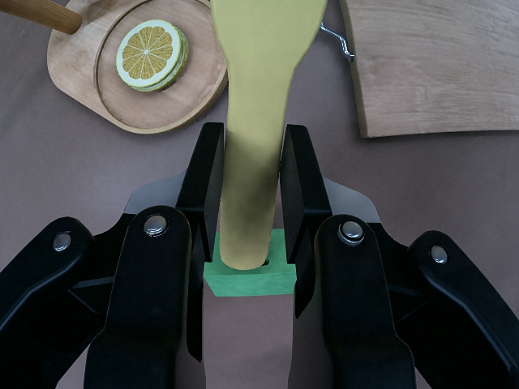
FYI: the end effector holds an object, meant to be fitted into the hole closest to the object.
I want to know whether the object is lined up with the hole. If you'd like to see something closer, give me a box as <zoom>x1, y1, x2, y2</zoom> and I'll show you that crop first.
<zoom>150, 140, 330, 320</zoom>
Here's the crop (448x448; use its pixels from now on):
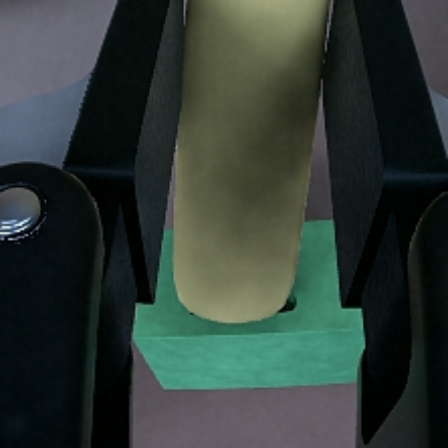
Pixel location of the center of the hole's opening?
(241, 305)
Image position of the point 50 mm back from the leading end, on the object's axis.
(244, 172)
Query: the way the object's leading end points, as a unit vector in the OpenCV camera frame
[-0.10, 0.70, 0.71]
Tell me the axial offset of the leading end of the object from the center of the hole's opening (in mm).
3 mm
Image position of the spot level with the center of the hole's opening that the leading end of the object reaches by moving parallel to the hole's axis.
(232, 323)
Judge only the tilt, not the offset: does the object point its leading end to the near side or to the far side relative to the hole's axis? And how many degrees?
Far side, 4 degrees
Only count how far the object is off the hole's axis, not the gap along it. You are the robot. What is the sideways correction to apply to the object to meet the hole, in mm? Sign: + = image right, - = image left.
+3 mm
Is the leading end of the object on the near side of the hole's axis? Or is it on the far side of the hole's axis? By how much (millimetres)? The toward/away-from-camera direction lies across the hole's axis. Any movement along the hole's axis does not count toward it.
Near side, 4 mm
